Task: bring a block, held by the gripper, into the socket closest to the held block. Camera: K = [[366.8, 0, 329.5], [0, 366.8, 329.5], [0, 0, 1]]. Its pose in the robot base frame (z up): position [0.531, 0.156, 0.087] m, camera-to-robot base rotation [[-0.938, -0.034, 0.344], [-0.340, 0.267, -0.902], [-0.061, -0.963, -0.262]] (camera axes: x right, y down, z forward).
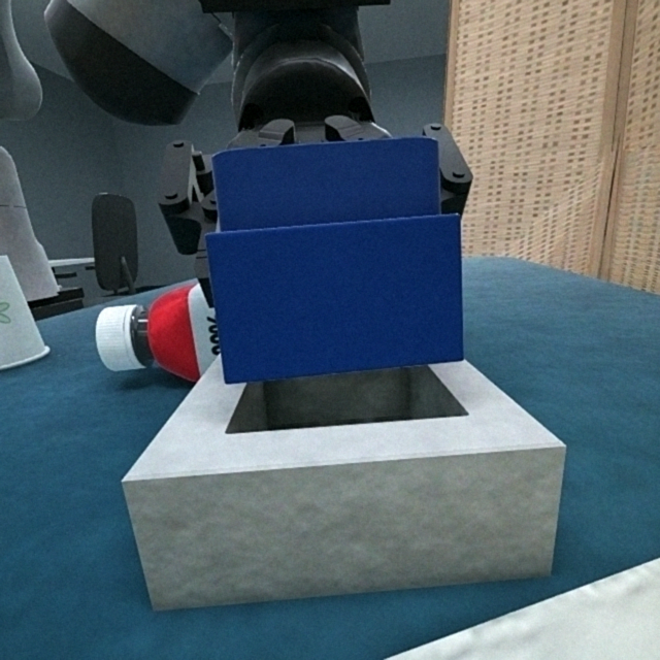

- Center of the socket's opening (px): [339, 377]
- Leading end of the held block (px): [336, 347]
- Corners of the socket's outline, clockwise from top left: [259, 353], [409, 343], [470, 415], [223, 434]
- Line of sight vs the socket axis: 67°
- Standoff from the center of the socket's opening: 10 mm
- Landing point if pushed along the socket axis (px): [338, 374]
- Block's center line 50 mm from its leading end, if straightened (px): [327, 194]

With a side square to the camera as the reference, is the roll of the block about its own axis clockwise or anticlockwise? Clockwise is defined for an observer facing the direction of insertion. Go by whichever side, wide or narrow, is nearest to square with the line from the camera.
Anticlockwise

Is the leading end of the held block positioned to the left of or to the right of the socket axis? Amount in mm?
Left, 1 mm

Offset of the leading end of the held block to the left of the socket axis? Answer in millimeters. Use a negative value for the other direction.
+1

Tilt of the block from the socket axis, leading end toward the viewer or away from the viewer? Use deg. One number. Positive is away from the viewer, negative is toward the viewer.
-5

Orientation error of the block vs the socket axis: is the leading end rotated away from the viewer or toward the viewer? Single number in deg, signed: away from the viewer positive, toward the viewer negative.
-5

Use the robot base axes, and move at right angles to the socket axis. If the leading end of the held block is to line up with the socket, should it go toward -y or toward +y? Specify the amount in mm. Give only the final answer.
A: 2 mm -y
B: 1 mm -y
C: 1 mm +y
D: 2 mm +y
D

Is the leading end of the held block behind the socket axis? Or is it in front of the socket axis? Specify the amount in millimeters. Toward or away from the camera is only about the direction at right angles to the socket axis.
Behind, 3 mm

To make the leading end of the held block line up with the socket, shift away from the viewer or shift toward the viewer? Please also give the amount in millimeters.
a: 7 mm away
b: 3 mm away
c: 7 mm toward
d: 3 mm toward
d

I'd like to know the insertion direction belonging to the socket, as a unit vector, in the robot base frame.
[0.00, 0.00, -1.00]

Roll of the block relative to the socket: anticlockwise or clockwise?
Anticlockwise

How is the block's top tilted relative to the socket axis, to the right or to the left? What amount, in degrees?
Left, 1°

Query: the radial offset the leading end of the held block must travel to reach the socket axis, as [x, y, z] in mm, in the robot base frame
[-1.5, 2.5, 0.0]
